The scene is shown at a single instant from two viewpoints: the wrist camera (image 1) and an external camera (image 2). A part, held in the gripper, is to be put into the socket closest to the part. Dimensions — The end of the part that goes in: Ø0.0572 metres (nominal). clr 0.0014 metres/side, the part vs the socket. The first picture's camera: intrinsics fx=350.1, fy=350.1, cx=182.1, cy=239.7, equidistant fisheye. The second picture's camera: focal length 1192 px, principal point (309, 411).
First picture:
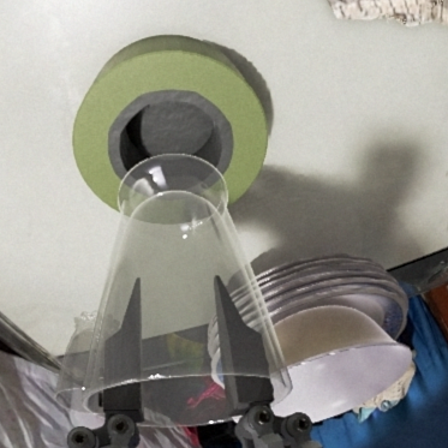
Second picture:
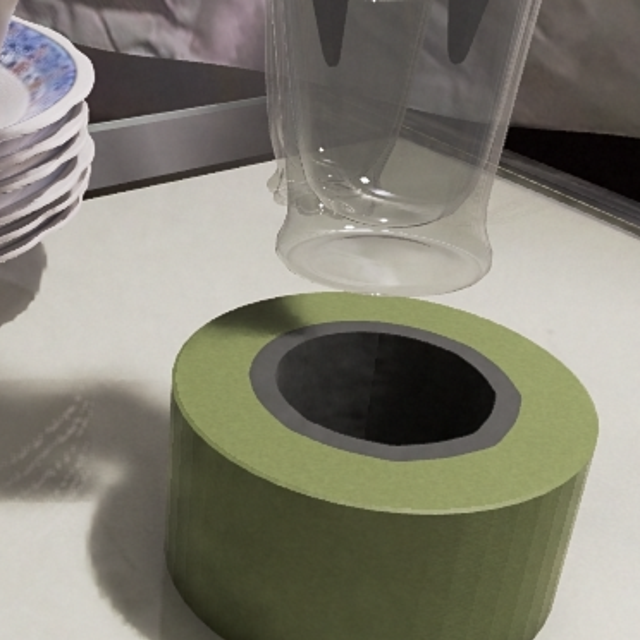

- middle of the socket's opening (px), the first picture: (170, 148)
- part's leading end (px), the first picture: (172, 195)
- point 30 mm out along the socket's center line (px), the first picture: (172, 176)
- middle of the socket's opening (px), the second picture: (385, 384)
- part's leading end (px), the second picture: (383, 262)
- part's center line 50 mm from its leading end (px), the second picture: (398, 69)
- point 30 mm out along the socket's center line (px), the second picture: (401, 284)
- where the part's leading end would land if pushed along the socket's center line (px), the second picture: (368, 363)
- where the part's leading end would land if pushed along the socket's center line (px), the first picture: (171, 165)

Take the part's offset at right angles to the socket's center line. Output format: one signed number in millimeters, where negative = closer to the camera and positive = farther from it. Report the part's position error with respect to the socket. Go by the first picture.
11.5

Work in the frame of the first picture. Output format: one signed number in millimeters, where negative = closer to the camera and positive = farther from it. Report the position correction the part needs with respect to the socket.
-11.5

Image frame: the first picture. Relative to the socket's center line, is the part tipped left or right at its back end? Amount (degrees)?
0 degrees

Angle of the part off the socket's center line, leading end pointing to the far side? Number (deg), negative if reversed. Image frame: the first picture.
-7

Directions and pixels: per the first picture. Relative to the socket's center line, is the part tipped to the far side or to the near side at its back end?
far side
